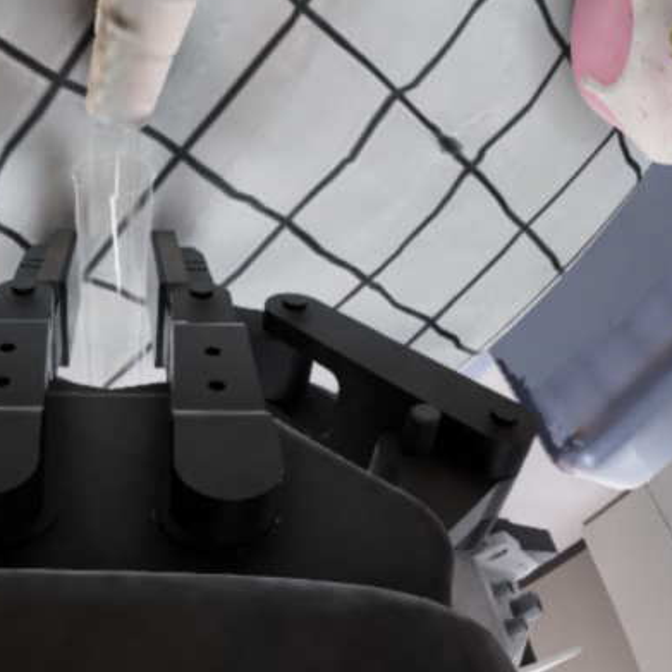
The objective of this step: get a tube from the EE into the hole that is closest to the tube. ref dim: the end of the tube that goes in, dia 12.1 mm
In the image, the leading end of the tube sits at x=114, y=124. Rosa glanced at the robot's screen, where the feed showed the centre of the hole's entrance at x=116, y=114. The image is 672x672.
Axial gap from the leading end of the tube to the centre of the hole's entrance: 3.7 mm
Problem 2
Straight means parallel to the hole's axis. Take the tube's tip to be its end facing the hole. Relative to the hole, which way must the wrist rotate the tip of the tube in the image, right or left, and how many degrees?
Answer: Right, 13 degrees
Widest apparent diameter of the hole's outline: 58 px
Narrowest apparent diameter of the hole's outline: 21 px
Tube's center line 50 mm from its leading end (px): x=114, y=290
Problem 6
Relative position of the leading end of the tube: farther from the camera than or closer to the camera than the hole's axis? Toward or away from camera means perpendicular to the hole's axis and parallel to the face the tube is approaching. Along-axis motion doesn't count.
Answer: Farther
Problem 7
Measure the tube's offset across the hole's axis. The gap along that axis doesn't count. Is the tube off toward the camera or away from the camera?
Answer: away from the camera
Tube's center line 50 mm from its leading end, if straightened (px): x=75, y=286
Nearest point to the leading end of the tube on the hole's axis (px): x=113, y=129
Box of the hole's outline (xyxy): [88, 102, 144, 128]
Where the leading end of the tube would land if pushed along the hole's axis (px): x=117, y=110
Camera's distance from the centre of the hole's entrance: 13.1 cm
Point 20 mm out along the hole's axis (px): x=98, y=189
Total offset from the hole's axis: 2.8 mm
